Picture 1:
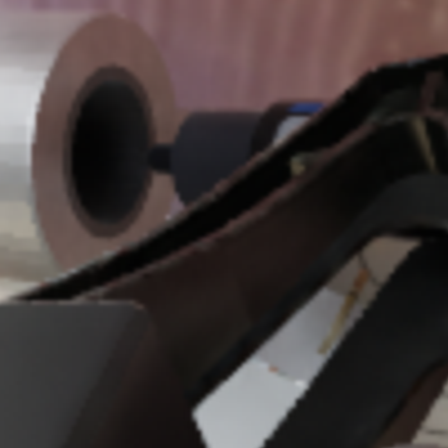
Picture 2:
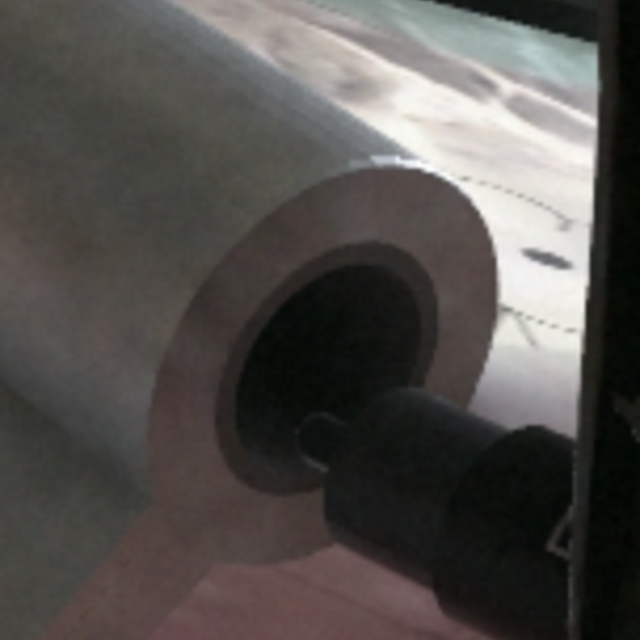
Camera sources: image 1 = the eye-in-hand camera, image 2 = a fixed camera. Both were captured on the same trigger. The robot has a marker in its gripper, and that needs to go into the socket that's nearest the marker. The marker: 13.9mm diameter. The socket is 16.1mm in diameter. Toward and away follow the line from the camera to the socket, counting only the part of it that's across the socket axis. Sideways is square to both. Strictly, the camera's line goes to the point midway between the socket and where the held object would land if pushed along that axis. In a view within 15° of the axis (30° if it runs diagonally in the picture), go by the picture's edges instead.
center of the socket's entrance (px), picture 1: (112, 152)
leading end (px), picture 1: (149, 158)
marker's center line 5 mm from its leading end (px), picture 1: (185, 160)
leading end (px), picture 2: (302, 430)
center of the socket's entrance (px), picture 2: (329, 370)
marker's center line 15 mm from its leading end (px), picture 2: (468, 510)
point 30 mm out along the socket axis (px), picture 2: (631, 588)
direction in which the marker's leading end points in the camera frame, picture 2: [-0.75, -0.34, 0.57]
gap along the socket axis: 2 mm
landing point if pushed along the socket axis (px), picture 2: (282, 416)
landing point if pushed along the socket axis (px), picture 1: (133, 157)
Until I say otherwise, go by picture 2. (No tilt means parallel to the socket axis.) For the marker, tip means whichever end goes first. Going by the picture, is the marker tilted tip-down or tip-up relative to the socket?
tip-down
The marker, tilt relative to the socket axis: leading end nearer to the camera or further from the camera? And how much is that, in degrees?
2° nearer
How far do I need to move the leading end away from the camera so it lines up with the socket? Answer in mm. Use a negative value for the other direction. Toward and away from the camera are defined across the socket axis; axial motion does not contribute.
1
